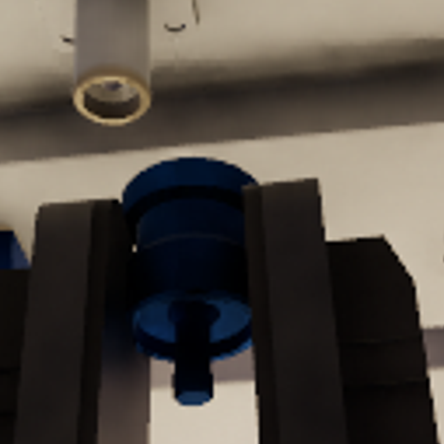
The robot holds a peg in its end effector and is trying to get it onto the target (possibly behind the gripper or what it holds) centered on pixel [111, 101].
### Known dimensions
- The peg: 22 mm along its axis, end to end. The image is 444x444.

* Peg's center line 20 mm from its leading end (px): x=195, y=379
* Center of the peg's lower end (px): x=193, y=197
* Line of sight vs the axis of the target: 50°
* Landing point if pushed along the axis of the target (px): x=192, y=89
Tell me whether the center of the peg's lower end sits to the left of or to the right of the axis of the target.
Right
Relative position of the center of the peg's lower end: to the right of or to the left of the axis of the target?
Right
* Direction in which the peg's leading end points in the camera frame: [0.00, -0.87, 0.50]
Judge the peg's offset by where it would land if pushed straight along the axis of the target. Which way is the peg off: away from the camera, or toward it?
toward
